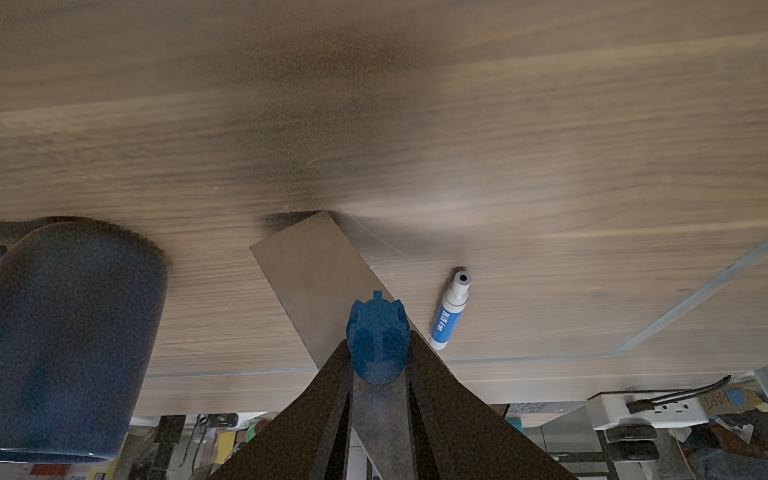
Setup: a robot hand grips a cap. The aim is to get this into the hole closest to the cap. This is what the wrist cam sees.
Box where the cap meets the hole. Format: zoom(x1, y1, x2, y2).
zoom(310, 300, 470, 460)
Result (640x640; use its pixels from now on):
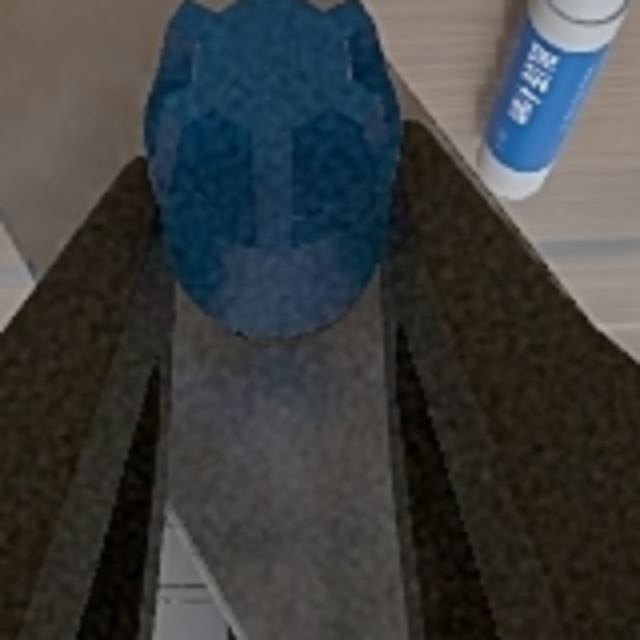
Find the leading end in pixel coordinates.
x=274, y=225
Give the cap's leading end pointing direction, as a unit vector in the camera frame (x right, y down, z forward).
[-0.01, 0.64, 0.77]
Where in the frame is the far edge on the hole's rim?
x=276, y=140
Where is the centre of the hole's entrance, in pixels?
x=276, y=238
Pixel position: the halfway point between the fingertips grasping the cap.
x=276, y=198
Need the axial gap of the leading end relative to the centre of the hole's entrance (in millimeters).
24.4 mm
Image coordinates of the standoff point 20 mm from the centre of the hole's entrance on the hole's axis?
x=276, y=168
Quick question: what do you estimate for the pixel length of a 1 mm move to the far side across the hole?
10.4
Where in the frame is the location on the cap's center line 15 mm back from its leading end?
x=273, y=147
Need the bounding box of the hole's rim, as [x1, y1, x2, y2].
[176, 141, 376, 343]
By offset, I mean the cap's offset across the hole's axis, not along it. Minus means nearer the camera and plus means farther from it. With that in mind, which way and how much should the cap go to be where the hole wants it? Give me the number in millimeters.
+6.2 mm
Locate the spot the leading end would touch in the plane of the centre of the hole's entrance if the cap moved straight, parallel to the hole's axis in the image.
x=274, y=304
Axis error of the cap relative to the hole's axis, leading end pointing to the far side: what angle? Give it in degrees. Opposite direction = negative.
-4.3
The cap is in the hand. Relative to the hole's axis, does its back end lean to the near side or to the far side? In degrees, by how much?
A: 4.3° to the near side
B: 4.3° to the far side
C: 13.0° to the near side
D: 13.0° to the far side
B
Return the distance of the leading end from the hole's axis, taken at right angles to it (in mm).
6.2 mm
